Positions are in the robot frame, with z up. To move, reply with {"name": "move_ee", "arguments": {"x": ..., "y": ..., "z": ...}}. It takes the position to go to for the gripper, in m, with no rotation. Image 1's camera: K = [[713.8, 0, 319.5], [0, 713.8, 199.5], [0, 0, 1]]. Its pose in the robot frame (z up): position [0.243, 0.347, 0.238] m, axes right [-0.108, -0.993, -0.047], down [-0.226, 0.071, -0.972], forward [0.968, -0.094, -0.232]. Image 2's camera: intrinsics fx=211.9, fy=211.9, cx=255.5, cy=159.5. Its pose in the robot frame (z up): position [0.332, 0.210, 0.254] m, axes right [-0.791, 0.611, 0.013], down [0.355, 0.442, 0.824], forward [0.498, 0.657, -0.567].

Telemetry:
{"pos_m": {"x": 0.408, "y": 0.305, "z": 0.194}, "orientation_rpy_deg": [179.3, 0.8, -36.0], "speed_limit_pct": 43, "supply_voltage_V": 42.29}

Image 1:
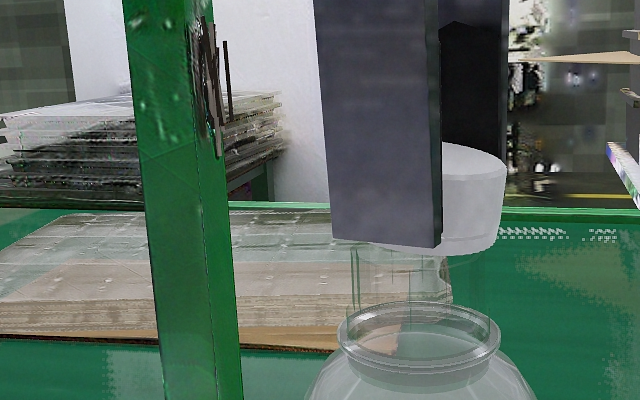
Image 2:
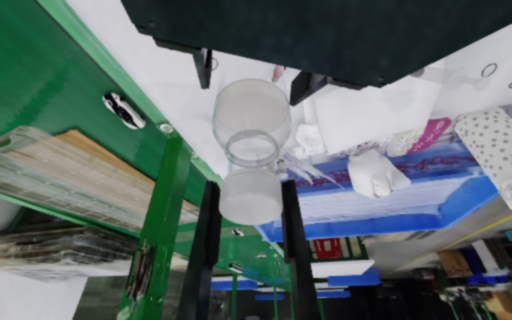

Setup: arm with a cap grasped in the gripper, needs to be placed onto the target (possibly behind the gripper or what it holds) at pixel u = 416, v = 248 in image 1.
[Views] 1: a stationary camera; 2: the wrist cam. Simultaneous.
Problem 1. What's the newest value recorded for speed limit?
43%

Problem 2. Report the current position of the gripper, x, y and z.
{"x": 0.408, "y": 0.305, "z": 0.194}
